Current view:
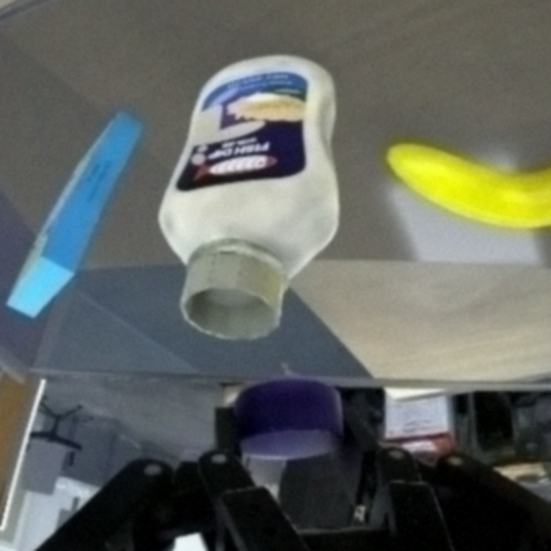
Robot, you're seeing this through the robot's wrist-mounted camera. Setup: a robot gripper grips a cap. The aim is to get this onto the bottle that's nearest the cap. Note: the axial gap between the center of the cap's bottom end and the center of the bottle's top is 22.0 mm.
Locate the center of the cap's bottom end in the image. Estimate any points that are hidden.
(285, 401)
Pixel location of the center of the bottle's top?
(230, 315)
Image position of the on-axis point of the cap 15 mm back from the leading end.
(288, 439)
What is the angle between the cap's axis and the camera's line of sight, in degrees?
69 degrees
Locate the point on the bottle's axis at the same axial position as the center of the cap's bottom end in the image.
(220, 370)
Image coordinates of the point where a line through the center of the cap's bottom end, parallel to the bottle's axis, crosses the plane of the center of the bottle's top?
(290, 349)
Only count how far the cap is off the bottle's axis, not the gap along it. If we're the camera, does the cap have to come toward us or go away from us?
toward us
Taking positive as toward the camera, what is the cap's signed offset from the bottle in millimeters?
-19.9 mm
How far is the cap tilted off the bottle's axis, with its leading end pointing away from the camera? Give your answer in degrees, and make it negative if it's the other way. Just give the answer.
1
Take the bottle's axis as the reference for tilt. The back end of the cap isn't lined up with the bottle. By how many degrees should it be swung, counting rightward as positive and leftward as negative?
-9°
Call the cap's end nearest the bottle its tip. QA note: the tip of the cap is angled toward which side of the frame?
Left
